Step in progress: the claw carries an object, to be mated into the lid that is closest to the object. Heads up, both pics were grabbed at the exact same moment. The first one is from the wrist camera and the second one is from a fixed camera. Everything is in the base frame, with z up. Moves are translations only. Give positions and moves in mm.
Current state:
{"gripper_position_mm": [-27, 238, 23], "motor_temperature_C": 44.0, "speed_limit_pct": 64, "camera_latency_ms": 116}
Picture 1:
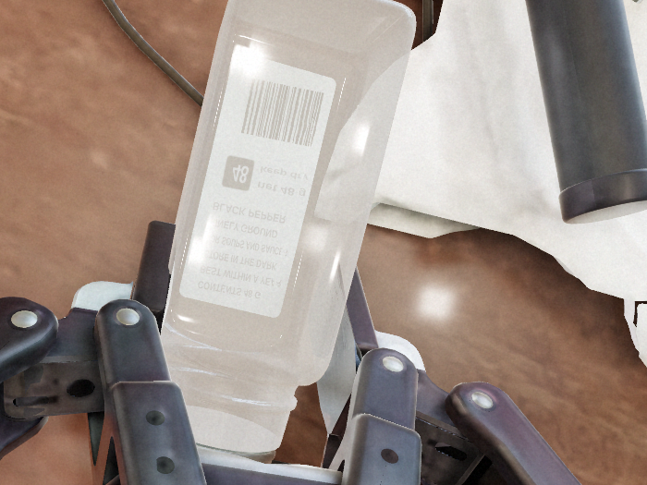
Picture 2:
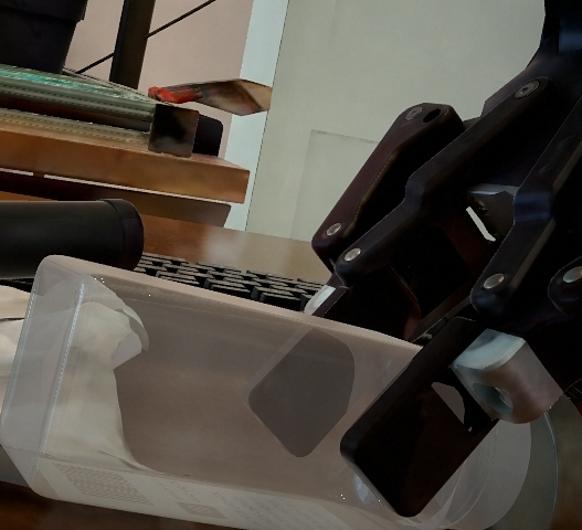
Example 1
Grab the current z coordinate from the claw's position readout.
23 mm
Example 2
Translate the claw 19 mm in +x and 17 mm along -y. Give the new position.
[-8, 221, 23]
